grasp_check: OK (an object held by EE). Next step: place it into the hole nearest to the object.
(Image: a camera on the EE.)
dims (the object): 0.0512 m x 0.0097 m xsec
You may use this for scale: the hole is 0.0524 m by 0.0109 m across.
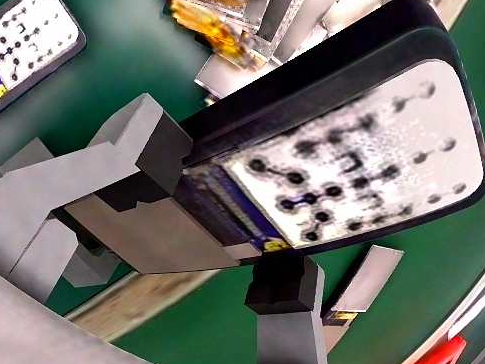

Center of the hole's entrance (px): (67, 215)
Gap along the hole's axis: 26.4 mm
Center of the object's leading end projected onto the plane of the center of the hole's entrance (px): (66, 243)
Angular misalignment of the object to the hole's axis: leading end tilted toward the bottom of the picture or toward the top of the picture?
Up
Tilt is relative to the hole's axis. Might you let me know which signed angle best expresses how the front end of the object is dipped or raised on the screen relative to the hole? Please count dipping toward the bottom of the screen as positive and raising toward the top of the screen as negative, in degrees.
-4°
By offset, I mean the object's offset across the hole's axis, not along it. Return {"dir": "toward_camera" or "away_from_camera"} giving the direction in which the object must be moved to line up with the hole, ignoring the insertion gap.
{"dir": "away_from_camera"}
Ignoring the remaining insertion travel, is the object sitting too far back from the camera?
No.
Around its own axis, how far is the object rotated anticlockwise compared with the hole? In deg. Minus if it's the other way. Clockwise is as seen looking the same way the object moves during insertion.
5
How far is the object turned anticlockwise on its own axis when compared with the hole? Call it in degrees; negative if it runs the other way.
5
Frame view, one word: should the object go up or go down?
up
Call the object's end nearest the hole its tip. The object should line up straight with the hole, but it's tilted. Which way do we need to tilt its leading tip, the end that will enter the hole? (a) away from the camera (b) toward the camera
b
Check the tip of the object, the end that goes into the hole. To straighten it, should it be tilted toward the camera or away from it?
Toward the camera
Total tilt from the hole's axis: 8 degrees
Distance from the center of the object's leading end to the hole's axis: 14.2 mm
